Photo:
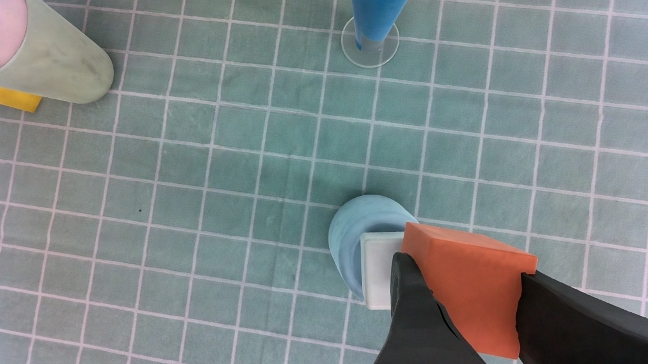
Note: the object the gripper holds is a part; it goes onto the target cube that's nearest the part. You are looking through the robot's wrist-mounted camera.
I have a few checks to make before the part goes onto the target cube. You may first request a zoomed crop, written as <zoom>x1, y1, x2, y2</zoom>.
<zoom>330, 104, 590, 364</zoom>
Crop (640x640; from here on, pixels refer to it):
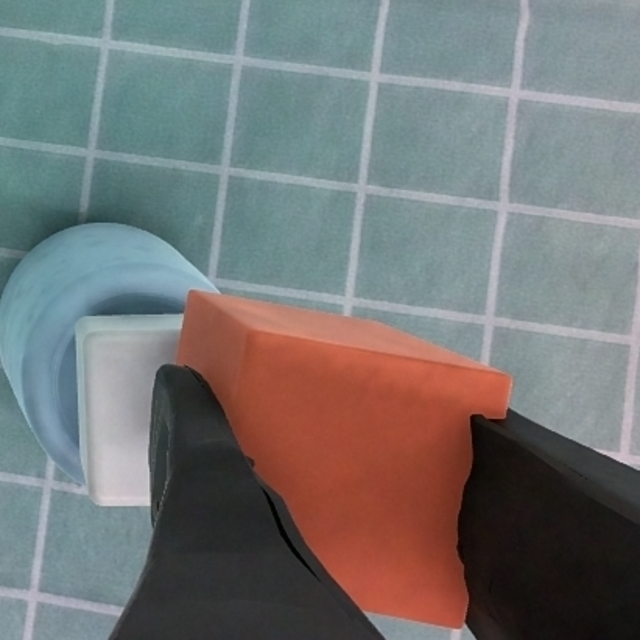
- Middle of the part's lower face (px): [265, 397]
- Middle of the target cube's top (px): [173, 420]
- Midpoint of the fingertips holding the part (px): [289, 410]
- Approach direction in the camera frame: [0.06, 0.04, 1.00]
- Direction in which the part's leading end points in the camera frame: [0.05, -0.02, 1.00]
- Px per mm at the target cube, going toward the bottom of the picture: 5.2
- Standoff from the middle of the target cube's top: 6.7 mm
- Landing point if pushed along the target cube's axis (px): [253, 388]
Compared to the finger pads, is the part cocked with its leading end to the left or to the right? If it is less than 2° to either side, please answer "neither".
neither
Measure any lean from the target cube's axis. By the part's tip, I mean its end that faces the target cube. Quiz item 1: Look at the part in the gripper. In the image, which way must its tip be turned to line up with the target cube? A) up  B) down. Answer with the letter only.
B
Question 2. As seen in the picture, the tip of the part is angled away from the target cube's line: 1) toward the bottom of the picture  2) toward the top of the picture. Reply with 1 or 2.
2
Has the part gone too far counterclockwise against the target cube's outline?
No
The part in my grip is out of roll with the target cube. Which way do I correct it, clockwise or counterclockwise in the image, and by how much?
Counterclockwise, by 12°.
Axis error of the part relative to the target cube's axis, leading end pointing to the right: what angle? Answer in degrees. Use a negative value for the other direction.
-1
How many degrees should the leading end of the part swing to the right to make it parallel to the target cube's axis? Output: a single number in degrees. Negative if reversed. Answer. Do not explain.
1
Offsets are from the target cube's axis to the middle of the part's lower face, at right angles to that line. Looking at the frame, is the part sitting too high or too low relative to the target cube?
Too high
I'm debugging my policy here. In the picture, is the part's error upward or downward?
Upward
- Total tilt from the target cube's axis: 4°
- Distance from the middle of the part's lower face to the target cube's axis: 16.6 mm
